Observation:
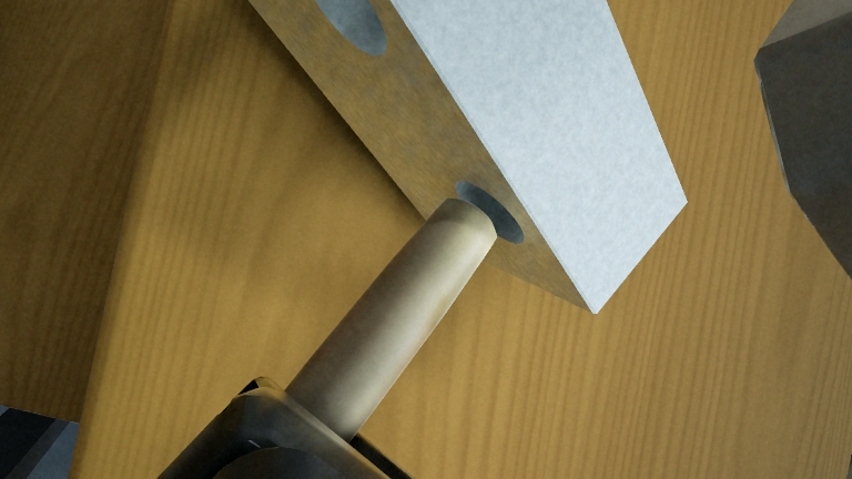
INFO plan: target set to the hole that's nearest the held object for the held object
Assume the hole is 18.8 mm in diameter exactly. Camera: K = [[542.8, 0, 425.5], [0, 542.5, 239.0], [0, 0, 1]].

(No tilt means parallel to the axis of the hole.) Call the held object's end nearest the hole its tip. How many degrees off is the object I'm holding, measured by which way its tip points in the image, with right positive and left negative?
-4.3°

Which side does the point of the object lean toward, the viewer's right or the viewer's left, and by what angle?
The viewer's left, 4.3°

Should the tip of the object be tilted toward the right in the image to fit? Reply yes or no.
yes

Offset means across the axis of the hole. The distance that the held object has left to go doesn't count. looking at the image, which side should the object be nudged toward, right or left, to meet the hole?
right

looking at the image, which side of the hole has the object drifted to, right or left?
left

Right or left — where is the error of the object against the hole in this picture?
Left
